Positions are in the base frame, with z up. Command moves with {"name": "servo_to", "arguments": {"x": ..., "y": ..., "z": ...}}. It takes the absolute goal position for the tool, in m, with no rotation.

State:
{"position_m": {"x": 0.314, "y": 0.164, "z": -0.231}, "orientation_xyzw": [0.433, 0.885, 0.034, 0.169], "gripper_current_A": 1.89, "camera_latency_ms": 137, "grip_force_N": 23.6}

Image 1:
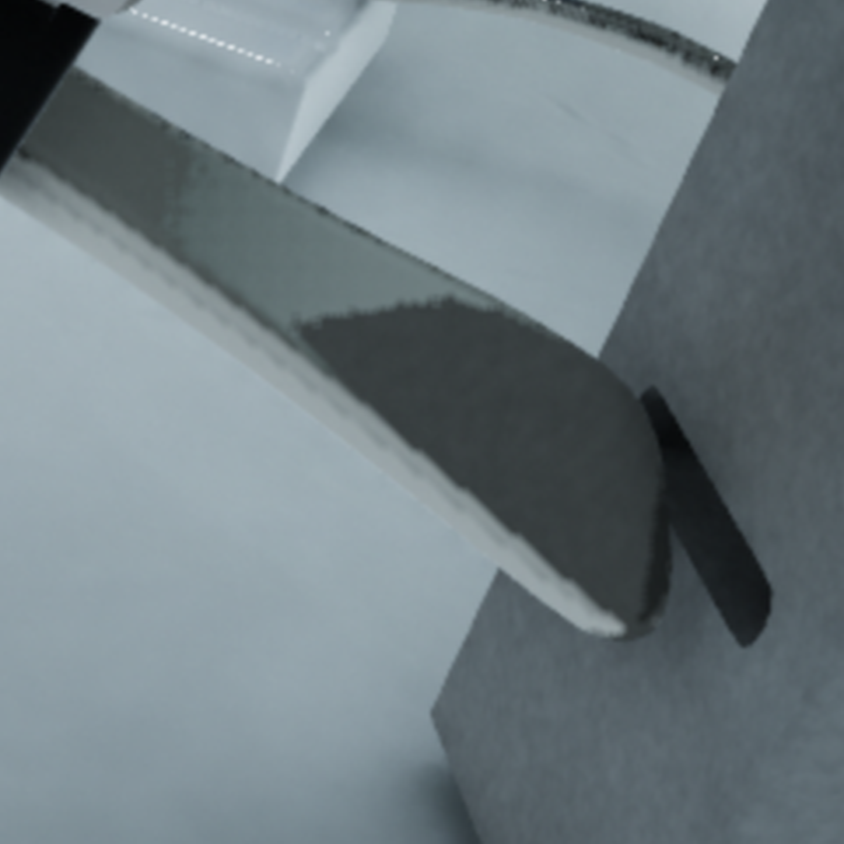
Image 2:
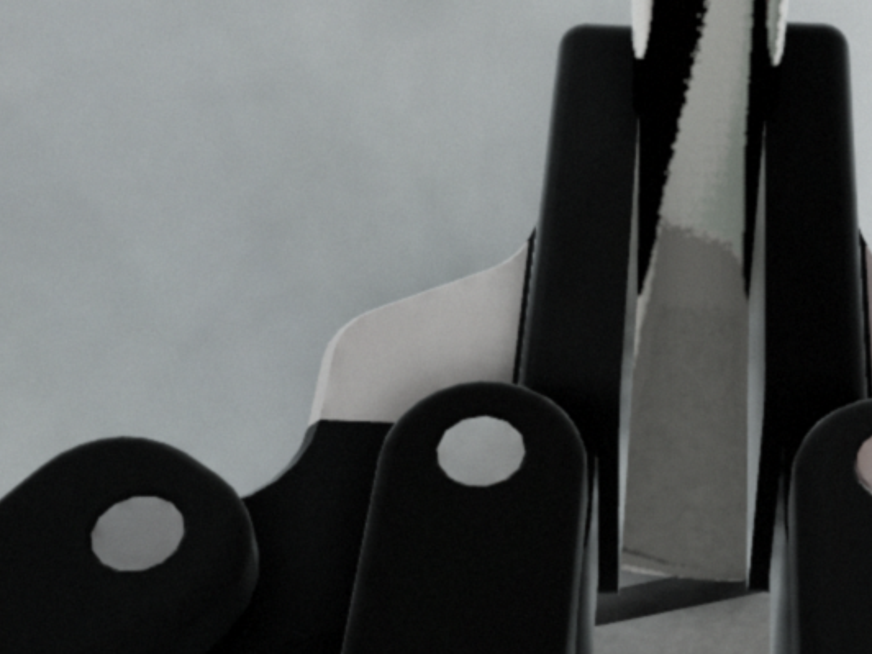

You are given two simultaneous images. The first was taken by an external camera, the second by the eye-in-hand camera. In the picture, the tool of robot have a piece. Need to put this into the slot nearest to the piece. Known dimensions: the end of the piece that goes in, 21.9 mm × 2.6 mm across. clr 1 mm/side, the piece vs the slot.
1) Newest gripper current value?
1.89 A
